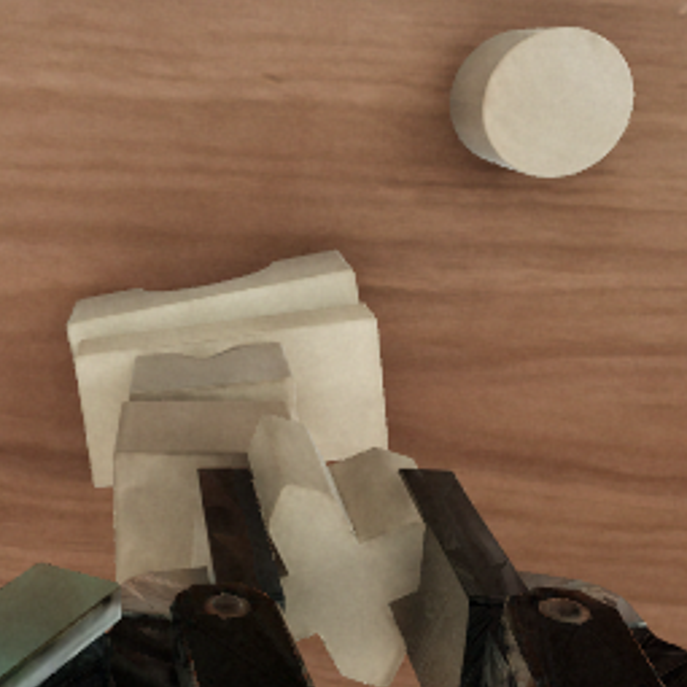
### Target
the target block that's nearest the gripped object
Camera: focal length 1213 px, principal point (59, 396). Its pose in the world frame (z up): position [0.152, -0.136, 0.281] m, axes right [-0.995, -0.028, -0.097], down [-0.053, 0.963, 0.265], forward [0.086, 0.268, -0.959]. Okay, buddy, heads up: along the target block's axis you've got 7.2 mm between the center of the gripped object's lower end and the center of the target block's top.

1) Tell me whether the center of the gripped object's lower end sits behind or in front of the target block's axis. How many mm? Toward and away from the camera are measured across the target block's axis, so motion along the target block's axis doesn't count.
In front, 5.9 mm
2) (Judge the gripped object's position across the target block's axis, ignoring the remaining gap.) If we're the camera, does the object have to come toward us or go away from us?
away from us
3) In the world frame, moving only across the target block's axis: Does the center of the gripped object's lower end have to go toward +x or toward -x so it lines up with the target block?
+x
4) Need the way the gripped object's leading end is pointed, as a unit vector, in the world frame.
[0.05, -0.07, -1.00]
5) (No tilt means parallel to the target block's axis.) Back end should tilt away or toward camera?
toward
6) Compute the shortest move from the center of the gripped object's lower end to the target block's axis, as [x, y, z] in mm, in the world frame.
[14.2, 9.2, 0.0]
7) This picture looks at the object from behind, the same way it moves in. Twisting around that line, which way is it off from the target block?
Clockwise.
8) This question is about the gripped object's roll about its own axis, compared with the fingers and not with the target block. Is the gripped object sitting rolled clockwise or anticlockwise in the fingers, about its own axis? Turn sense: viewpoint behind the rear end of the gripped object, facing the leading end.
Clockwise
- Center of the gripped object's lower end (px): (309, 506)
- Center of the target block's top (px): (207, 539)
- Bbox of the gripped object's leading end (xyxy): [206, 410, 416, 597]
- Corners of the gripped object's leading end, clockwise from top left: (262, 410), (416, 458), (353, 597), (206, 552)
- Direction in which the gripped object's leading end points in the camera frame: [0.05, -0.34, 0.94]
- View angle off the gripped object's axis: 26 degrees
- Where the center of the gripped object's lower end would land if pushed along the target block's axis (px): (304, 489)
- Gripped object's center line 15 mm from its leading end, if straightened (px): (320, 545)
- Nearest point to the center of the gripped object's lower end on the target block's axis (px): (208, 557)
